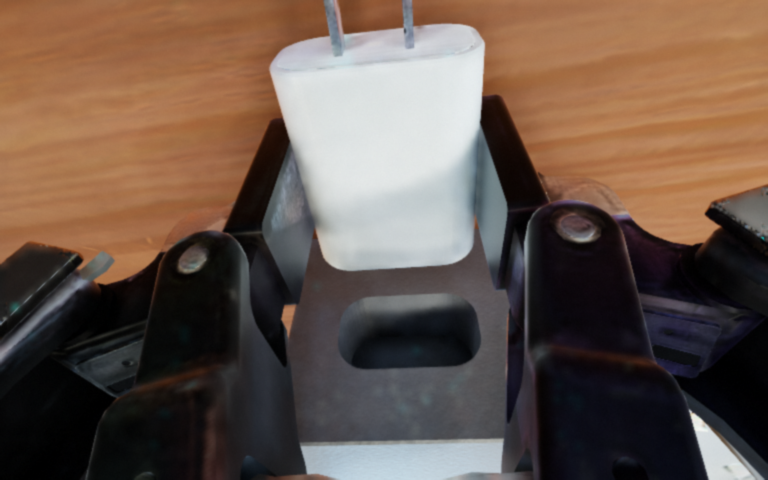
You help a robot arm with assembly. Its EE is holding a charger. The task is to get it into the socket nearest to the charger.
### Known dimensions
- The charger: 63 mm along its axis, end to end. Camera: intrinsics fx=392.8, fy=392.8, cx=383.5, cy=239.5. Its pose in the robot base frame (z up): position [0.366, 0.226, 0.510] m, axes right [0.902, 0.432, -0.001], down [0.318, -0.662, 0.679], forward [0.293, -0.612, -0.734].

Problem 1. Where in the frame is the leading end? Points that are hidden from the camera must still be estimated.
(396, 238)
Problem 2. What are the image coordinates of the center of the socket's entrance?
(408, 328)
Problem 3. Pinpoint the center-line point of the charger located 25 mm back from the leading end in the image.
(387, 153)
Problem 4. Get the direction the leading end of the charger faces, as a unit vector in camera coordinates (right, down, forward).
[0.11, 0.75, 0.65]
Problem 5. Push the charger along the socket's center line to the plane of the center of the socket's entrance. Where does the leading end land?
(402, 297)
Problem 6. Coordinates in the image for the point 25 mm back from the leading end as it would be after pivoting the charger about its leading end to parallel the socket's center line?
(388, 154)
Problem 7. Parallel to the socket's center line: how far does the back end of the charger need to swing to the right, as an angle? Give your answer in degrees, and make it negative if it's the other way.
0.5
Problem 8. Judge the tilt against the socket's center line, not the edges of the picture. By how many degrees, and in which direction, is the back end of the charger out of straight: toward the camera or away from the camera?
1.9°, away from the camera
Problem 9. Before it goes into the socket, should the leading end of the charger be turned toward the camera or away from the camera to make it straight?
away
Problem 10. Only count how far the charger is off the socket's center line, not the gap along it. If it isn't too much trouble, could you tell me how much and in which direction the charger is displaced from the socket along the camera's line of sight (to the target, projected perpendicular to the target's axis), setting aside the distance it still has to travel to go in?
11 mm away from the camera
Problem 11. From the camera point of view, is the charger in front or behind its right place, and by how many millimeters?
Behind, 11 mm
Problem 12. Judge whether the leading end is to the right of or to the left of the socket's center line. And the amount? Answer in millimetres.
1 mm left
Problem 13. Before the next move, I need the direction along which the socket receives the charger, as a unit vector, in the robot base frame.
[0.52, -0.86, 0.00]
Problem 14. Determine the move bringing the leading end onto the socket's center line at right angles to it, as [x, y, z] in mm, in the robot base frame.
[0.9, 0.5, 11.3]
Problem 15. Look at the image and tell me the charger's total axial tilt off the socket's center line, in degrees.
1.9
